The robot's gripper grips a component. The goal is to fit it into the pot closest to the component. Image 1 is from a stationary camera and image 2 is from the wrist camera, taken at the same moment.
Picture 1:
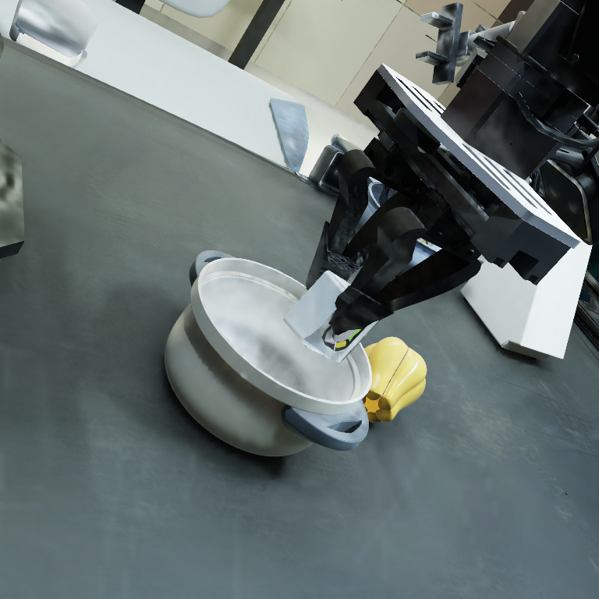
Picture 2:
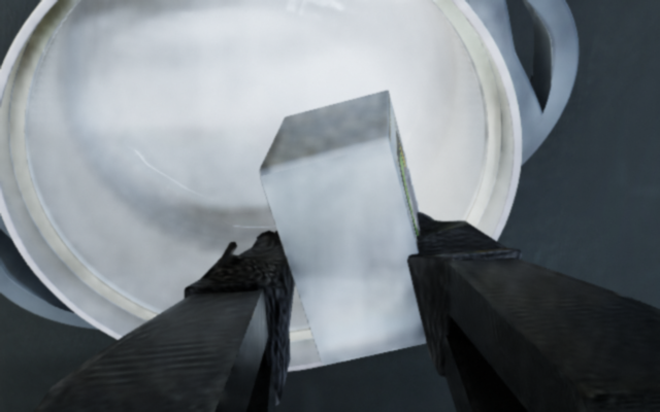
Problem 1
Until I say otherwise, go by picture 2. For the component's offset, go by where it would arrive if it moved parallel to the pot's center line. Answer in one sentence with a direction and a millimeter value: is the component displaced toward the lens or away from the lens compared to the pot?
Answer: It is displaced 2.2 mm toward the lens.
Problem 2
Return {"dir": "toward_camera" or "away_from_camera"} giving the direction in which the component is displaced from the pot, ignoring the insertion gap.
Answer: {"dir": "toward_camera"}
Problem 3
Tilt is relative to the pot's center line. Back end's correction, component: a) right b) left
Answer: a
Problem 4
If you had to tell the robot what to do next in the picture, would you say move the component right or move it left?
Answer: I'd say move it left.
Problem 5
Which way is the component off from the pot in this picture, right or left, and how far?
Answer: Right, 21.0 mm
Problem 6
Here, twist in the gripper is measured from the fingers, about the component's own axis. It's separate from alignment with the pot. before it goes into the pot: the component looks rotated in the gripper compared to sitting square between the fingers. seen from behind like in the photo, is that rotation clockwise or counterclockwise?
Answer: counterclockwise
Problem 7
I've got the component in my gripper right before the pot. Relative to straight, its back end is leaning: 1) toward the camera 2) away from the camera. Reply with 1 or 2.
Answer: 1
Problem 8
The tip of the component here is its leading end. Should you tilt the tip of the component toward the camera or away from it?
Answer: toward
